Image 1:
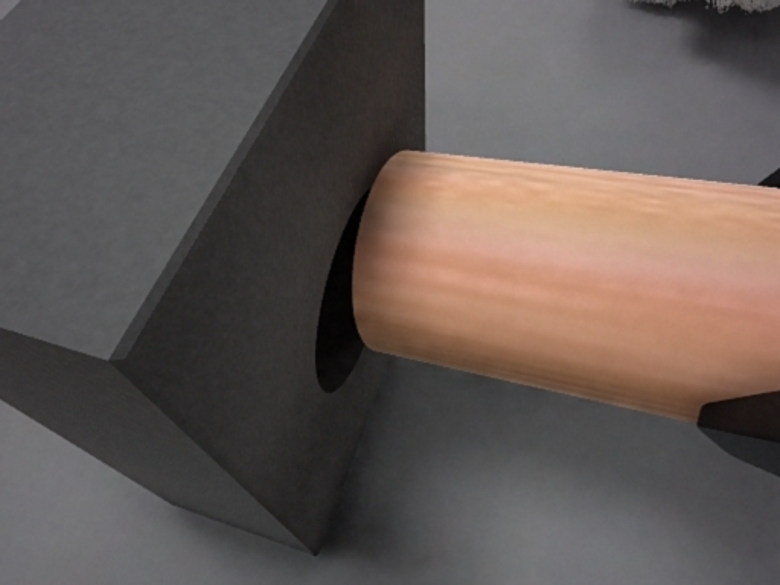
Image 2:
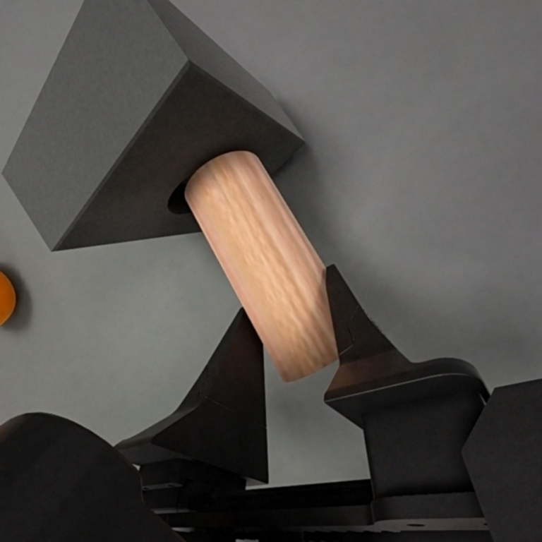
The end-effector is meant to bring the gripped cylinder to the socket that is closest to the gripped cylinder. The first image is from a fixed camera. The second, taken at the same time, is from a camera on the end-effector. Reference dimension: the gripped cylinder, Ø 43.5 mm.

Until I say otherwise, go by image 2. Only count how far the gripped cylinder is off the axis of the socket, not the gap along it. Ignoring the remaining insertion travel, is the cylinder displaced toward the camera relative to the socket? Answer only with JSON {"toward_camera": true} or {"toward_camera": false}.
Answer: {"toward_camera": true}
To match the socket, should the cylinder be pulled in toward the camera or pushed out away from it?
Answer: Pushed out
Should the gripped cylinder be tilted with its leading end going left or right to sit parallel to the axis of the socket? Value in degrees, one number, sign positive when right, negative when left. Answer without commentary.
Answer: -5
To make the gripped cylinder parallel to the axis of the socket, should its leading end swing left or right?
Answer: Left
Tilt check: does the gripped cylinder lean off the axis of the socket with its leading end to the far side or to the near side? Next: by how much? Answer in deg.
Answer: Far side, 7°
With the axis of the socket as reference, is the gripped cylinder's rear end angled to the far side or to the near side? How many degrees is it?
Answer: Near side, 7°
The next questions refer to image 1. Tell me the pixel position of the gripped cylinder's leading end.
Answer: (394, 252)
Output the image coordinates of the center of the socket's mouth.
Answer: (358, 289)
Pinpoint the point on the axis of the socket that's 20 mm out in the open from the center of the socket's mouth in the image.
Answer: (450, 313)
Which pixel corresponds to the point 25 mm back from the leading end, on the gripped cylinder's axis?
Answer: (508, 271)
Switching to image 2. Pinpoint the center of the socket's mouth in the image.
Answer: (204, 189)
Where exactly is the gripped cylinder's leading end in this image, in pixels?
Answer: (223, 181)
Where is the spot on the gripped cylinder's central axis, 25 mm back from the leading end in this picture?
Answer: (245, 220)
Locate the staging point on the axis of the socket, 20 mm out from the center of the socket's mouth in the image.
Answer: (225, 219)
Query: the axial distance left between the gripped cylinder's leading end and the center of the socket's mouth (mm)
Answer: 4.2 mm
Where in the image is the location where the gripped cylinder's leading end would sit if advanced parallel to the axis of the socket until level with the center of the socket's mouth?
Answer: (219, 175)
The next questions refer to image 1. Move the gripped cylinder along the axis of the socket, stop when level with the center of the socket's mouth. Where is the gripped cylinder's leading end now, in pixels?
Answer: (376, 247)
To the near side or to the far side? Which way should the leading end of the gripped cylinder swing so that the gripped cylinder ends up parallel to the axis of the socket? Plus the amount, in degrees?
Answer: Near side, 8°
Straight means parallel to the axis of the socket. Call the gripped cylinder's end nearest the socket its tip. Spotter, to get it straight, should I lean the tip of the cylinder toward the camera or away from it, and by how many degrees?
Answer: Toward the camera, 8°
